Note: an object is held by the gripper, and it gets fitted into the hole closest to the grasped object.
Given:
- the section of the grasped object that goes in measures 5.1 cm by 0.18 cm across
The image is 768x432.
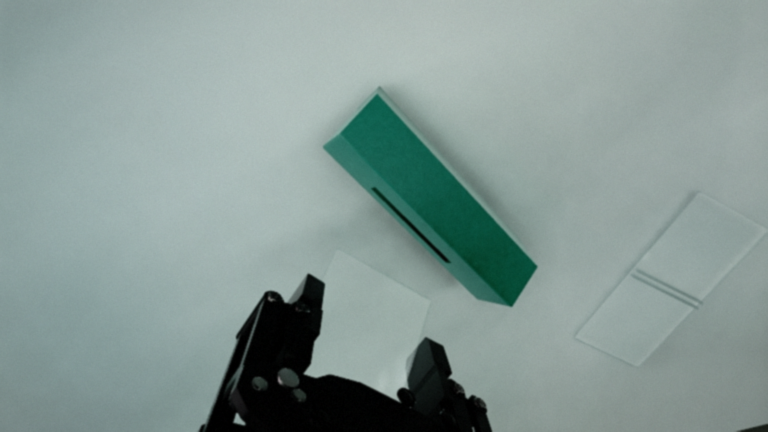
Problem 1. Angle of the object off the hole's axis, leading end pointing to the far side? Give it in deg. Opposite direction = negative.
13

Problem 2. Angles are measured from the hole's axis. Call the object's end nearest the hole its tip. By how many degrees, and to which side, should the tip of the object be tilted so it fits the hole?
15° to the right

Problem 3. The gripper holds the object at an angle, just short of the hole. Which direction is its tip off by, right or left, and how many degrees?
Left, 15 degrees

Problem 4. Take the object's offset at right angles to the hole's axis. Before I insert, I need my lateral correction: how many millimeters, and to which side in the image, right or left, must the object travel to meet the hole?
4 mm, left

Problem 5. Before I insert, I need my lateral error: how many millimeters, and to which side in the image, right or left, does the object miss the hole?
4 mm, right

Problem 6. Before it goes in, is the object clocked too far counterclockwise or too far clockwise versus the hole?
counterclockwise

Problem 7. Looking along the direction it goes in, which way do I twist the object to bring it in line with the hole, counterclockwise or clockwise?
Twist it 7° clockwise.

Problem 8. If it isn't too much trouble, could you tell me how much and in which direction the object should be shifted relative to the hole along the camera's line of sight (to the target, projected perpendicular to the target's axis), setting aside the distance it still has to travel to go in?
8 mm away from the camera

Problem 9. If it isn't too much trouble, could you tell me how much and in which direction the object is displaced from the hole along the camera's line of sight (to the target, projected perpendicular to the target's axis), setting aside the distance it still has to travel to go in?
8 mm toward the camera
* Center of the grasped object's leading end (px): (386, 274)
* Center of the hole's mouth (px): (412, 226)
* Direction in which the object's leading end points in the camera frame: [0.33, -0.79, 0.51]
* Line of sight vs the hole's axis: 71°
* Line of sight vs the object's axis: 66°
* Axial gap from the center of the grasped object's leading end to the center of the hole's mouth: 28 mm
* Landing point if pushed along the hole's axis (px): (422, 227)
